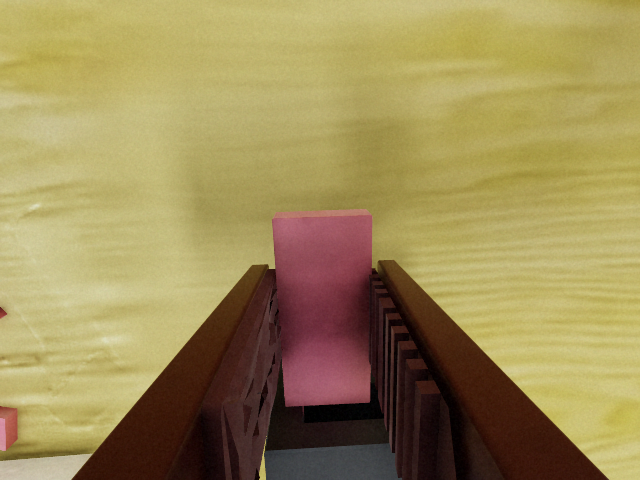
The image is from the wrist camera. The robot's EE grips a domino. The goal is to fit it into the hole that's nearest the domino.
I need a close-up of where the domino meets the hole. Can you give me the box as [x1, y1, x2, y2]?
[170, 140, 510, 480]
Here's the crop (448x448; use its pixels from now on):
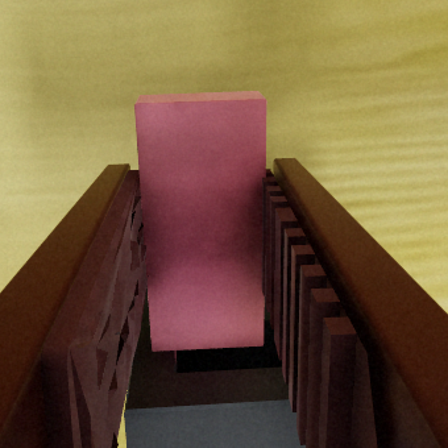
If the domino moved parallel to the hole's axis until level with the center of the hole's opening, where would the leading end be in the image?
[207, 337]
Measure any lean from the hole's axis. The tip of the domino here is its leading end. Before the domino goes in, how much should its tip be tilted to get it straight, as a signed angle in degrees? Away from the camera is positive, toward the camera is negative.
-2°
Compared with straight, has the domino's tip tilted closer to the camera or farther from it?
Farther from the camera.
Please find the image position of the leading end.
[206, 334]
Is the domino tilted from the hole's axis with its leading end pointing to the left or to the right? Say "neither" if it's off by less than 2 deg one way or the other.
neither
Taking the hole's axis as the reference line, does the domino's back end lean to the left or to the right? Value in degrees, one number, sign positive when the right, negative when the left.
0
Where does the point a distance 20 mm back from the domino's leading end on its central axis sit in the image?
[204, 238]
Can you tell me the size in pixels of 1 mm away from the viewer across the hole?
3.9
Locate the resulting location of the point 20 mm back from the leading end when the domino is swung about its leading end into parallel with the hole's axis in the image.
[204, 237]
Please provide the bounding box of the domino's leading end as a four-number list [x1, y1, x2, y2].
[151, 318, 264, 352]
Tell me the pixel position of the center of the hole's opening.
[241, 343]
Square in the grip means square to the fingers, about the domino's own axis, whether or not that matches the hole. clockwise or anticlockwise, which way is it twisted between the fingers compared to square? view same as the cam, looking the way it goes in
anticlockwise
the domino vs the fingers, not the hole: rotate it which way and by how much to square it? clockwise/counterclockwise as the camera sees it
clockwise, 2°
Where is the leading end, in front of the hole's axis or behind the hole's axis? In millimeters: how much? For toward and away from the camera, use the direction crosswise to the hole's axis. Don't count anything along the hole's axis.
1.5 mm behind
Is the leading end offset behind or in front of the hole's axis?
Behind
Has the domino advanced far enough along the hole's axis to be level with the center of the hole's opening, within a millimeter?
Yes
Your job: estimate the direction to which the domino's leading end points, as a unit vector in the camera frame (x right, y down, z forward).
[0.03, 0.96, 0.27]
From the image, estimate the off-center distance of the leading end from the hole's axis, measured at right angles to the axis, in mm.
6.6
